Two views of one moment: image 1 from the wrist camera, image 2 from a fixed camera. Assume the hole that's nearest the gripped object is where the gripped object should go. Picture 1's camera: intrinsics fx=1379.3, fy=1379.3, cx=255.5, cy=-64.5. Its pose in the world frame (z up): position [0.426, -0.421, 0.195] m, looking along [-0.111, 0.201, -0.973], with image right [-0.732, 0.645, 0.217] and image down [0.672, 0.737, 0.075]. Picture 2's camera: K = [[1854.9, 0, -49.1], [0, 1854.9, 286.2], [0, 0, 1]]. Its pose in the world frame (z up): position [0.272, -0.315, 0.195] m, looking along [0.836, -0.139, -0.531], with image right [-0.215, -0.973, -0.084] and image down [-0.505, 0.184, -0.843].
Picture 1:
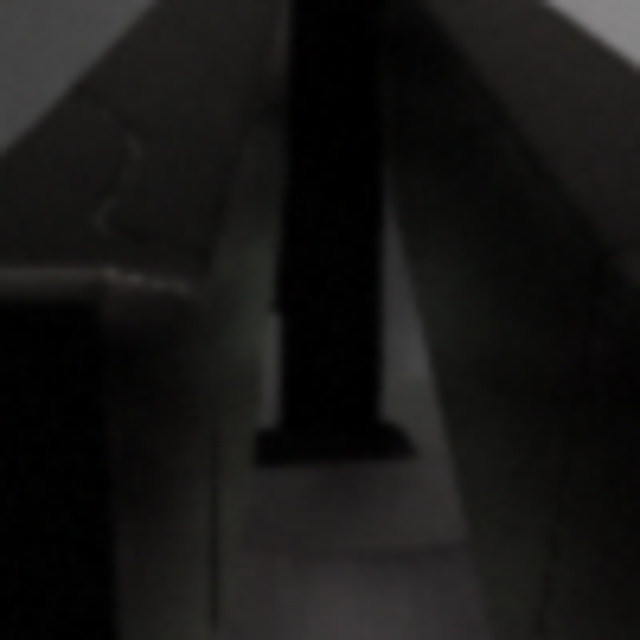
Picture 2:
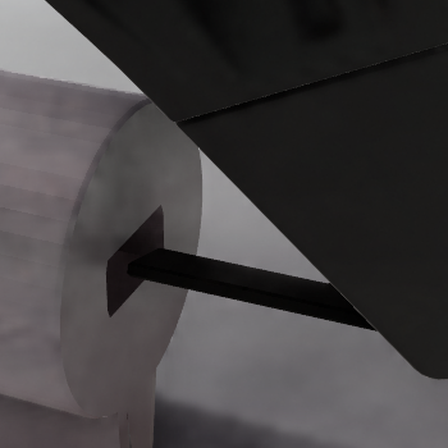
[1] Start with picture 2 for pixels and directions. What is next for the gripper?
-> Twist the gripped object 17.5 degrees anticlockwise, as seen from its rear end. Then push it straight in.
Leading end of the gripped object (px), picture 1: x=329, y=434
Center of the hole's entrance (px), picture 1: x=328, y=443
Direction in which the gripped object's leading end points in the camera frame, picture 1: [-0.01, 1.00, 0.07]
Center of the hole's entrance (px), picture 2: x=135, y=260
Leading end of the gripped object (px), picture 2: x=142, y=261
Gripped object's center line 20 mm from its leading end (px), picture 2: x=319, y=299
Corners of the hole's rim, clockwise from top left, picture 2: x=163, y=202, x=164, y=258, x=107, y=320, x=105, y=262
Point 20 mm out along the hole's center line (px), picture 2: x=310, y=300
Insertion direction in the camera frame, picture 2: [-0.86, -0.21, 0.47]
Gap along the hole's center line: 0.8 mm
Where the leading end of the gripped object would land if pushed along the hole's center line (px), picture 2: x=135, y=259
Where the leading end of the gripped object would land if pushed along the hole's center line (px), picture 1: x=329, y=444

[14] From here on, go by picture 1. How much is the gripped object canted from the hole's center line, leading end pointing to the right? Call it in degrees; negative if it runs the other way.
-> 1.5

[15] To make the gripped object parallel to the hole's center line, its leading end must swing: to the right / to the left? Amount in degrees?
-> Left, 1.5 degrees
